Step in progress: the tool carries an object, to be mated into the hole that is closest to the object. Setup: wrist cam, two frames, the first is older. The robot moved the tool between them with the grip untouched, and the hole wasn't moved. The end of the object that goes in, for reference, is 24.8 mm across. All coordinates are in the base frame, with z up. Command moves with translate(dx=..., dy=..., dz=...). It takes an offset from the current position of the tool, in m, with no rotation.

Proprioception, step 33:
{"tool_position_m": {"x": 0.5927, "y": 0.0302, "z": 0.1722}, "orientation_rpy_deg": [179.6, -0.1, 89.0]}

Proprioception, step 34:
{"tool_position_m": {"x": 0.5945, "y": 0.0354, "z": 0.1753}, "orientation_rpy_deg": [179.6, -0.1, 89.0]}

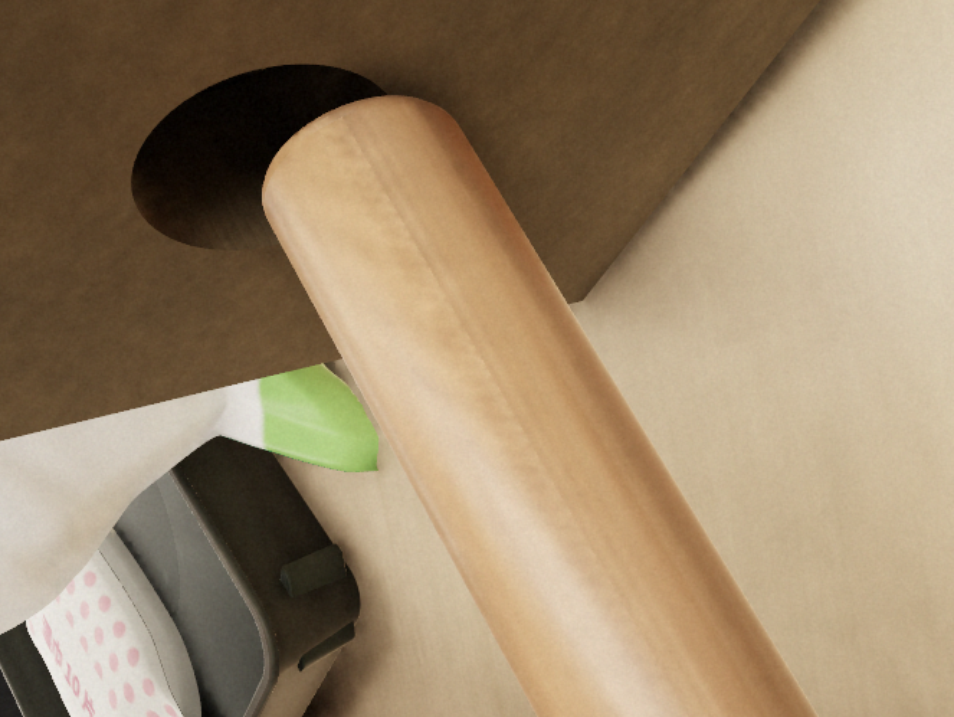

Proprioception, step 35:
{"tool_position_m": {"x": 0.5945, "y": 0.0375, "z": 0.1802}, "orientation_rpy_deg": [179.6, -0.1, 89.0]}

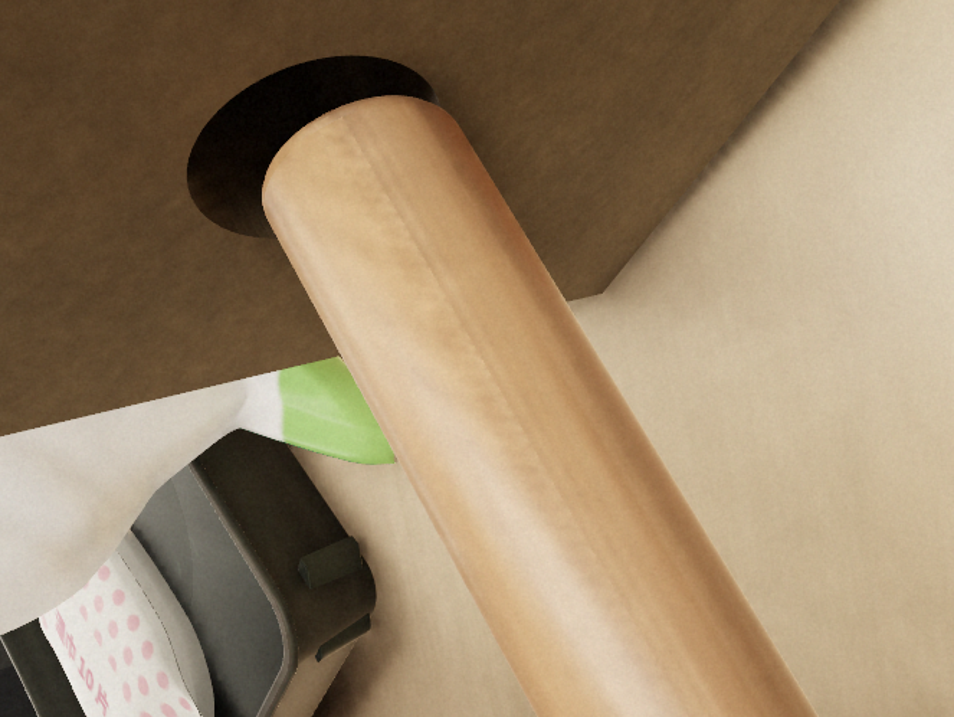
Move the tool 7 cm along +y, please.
translate(dx=0.0000, dy=0.0700, dz=0.0000)
